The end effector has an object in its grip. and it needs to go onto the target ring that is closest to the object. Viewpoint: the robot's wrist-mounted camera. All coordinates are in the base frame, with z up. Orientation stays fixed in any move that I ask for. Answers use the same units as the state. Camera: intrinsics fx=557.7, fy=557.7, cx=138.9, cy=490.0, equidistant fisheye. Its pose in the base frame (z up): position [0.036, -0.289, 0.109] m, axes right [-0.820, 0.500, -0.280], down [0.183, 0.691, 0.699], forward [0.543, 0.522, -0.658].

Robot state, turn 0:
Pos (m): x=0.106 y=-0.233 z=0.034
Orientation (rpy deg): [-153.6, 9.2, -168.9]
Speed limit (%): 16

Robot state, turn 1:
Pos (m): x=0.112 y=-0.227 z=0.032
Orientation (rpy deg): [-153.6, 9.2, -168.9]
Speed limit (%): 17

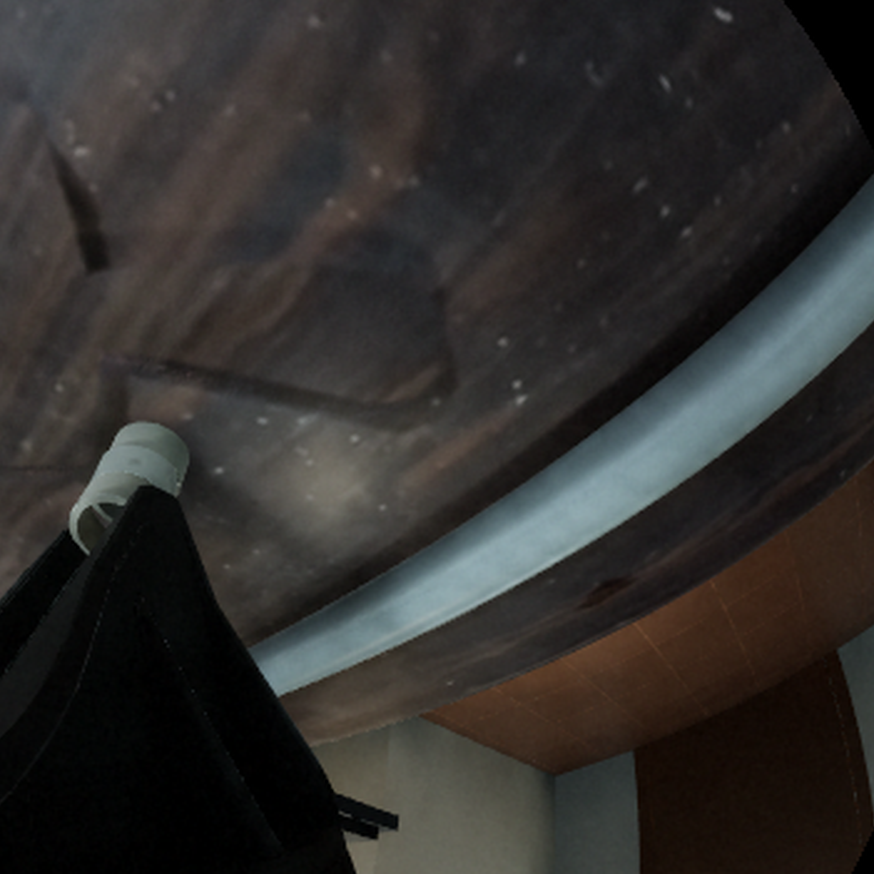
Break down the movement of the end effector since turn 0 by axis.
x=0.006 y=0.006 z=-0.002
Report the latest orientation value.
[-153.6, 9.2, -168.9]
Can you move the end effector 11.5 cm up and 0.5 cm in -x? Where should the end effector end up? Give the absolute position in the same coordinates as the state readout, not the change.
x=0.107 y=-0.227 z=0.147
